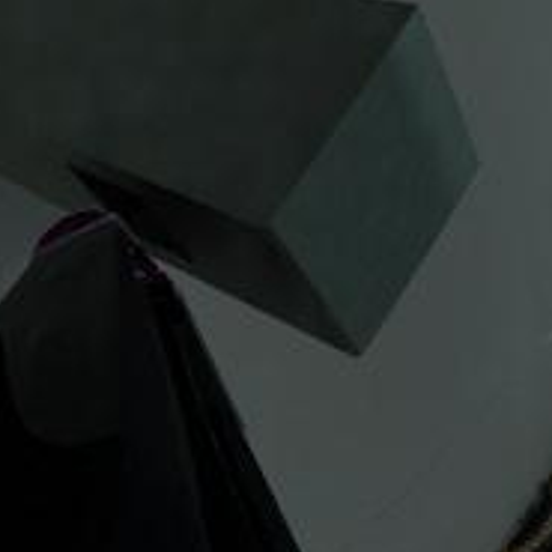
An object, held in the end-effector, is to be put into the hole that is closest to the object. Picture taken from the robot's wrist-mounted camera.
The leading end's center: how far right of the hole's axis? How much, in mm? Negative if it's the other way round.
3.1
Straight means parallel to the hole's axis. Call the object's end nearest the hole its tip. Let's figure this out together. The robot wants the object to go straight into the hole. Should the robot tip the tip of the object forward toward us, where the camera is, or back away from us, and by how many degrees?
Back away from us, 10.9 degrees.
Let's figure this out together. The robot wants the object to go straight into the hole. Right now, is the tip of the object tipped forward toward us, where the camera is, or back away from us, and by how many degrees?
Forward toward us, 10.9 degrees.
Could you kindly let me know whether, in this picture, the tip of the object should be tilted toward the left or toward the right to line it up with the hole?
The tip should be tilted toward the left.
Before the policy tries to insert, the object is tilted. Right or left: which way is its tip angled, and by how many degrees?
Right, 9.4 degrees
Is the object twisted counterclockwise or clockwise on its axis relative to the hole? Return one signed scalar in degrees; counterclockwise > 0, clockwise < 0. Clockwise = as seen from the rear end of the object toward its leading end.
-8.4
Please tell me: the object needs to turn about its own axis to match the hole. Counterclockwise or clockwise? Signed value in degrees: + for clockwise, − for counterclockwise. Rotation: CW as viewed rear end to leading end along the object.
-8.4
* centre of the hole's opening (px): (130, 213)
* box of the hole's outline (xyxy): [62, 160, 199, 266]
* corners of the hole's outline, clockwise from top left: (62, 160), (139, 195), (199, 266), (123, 228)
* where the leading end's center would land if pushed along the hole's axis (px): (152, 229)
